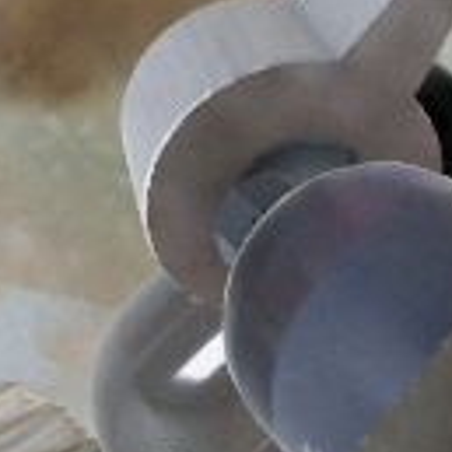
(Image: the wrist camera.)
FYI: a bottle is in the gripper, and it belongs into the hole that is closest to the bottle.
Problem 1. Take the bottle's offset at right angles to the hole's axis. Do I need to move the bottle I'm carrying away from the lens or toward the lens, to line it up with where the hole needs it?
I need to move it away from the lens.
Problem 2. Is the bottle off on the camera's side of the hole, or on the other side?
the camera's side
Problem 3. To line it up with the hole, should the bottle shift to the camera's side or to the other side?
the other side
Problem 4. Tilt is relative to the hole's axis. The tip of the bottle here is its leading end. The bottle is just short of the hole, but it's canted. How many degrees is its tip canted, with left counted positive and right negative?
+16°
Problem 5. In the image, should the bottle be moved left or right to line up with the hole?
Right
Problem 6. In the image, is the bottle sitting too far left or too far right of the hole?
Left
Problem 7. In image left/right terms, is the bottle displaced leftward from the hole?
Yes
